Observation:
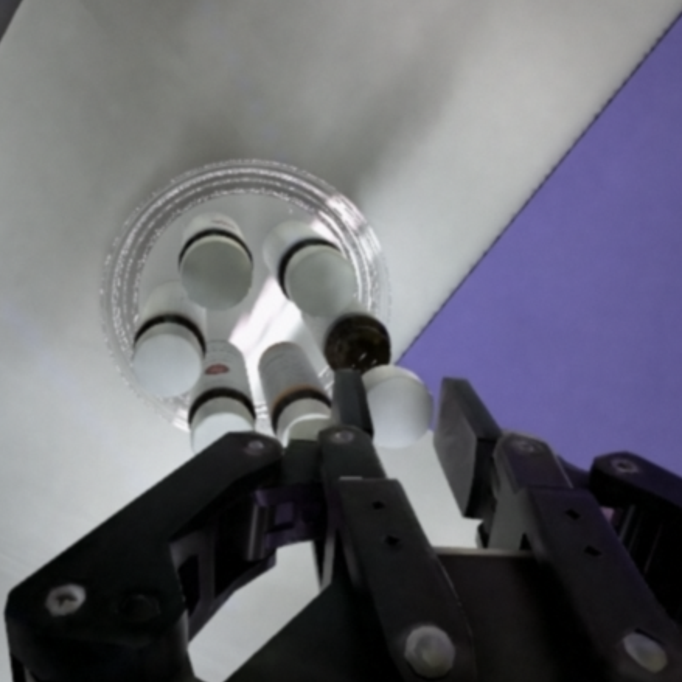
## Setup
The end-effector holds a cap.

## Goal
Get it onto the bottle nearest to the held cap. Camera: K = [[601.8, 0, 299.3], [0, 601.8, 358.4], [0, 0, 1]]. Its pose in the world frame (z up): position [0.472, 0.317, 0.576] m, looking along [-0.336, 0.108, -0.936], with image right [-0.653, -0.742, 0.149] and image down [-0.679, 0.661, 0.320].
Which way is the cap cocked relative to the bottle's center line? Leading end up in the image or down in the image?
Down
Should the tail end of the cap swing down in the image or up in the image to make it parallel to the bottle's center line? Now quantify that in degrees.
Down, 6°
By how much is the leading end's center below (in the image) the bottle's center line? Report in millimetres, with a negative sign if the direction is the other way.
4.0
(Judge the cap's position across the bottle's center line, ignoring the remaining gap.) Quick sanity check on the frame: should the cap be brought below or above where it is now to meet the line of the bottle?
Above
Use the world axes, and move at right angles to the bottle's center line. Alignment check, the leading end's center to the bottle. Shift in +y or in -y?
-y
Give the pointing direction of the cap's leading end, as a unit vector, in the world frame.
[-0.11, 0.03, -0.99]
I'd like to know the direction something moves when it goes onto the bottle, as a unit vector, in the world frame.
[0.00, 0.00, -1.00]
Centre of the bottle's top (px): (364, 356)
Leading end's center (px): (385, 398)
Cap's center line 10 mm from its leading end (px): (394, 408)
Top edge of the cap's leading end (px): (386, 364)
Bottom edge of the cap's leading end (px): (385, 431)
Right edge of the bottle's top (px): (391, 355)
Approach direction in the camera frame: [-0.15, -0.32, 0.94]
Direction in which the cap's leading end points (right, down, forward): [-0.10, -0.23, 0.97]
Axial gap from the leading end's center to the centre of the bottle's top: 27.0 mm
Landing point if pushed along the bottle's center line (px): (363, 368)
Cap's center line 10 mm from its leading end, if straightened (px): (395, 412)
